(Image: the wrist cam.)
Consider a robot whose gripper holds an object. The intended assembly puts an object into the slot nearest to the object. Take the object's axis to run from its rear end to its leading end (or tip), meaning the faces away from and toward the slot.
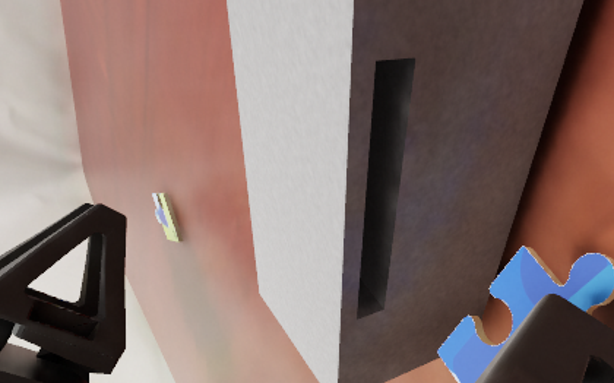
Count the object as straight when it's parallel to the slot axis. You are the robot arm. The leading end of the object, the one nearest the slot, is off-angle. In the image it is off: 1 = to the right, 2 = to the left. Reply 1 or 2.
1
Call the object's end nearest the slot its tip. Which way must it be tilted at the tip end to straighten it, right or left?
left
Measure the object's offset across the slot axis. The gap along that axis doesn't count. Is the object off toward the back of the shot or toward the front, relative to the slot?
Toward the back
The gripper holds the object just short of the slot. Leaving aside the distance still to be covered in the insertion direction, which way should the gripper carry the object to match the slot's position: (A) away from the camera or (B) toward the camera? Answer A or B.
B
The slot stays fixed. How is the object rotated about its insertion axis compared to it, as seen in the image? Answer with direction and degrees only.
clockwise 27 degrees
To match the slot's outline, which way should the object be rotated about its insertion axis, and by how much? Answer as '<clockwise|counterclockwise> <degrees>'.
counterclockwise 27
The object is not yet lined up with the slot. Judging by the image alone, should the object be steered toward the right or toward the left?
Toward the left
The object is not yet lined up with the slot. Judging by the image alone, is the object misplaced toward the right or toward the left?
Toward the right
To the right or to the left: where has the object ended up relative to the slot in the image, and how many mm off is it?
To the right, 3 mm
